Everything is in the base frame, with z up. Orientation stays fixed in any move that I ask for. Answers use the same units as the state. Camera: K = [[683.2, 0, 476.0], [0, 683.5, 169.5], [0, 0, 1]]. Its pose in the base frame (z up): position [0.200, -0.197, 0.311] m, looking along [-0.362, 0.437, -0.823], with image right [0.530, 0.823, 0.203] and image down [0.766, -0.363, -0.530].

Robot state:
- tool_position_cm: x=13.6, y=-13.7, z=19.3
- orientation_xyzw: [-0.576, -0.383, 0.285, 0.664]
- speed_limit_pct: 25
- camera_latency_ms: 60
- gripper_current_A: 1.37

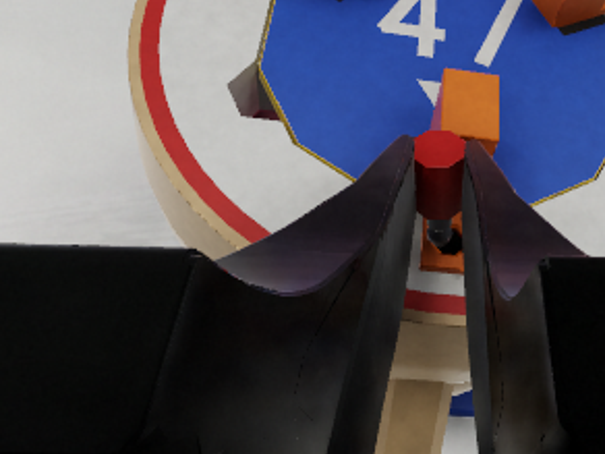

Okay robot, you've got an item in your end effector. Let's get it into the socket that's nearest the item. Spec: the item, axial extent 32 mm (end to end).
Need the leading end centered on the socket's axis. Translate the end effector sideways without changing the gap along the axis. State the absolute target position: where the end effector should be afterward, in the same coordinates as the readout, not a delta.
x=13.5, y=-13.3, z=19.3
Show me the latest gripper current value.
1.37 A
